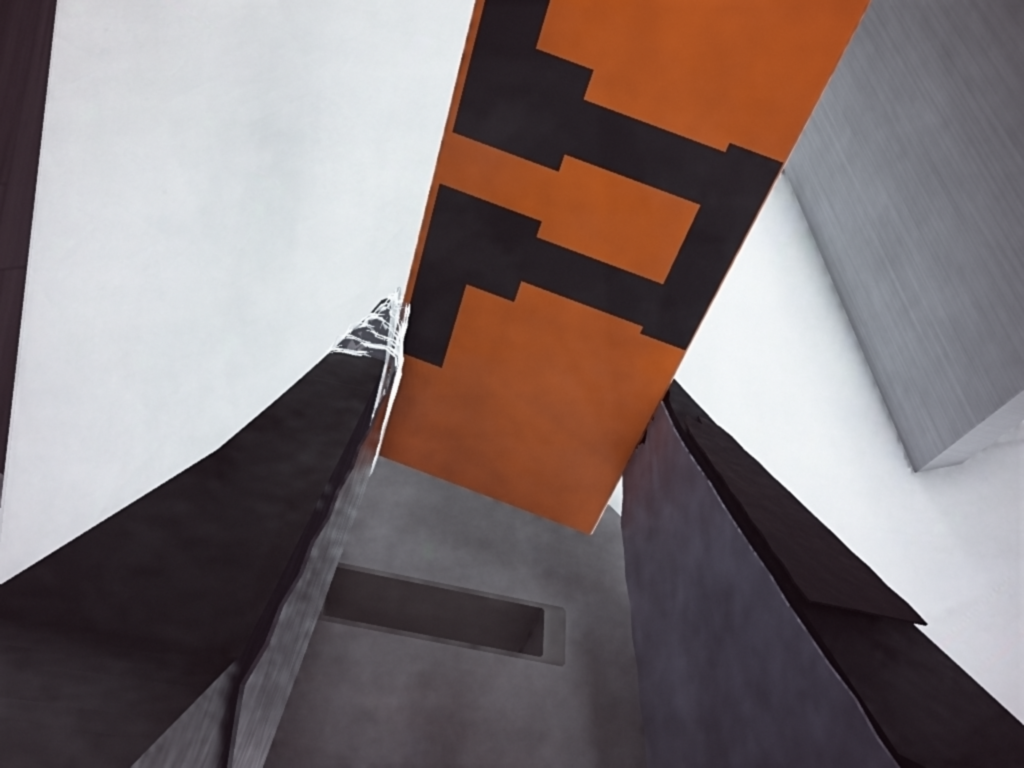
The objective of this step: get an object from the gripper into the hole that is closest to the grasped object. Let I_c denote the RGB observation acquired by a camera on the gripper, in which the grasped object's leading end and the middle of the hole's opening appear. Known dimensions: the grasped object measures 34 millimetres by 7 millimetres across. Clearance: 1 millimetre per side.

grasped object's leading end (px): (484, 478)
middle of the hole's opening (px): (437, 611)
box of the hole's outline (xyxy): [320, 566, 544, 657]
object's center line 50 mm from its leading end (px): (602, 164)
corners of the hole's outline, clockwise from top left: (332, 566), (544, 608), (542, 657), (320, 614)
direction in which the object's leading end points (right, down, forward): [-0.27, 0.75, 0.61]
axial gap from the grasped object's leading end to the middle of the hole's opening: 27.6 mm
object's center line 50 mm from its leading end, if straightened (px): (597, 180)
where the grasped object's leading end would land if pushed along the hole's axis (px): (445, 581)
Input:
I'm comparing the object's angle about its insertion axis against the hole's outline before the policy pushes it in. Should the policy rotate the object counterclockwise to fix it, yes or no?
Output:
Yes.
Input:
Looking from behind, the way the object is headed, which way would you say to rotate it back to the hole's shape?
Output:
Counterclockwise.
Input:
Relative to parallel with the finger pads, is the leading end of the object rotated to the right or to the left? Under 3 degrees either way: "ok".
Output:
ok
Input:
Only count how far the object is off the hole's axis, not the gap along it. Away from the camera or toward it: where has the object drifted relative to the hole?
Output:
Away from it
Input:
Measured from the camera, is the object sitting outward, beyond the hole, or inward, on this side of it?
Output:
Outward
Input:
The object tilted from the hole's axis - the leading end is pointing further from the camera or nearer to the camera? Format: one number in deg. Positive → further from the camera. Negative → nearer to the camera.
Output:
-4.6
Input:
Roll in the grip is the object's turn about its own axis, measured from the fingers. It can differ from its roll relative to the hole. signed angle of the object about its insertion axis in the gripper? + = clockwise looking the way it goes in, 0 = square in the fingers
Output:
+13.5°
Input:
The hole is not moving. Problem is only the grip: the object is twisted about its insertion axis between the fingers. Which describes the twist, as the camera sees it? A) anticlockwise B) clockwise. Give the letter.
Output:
B
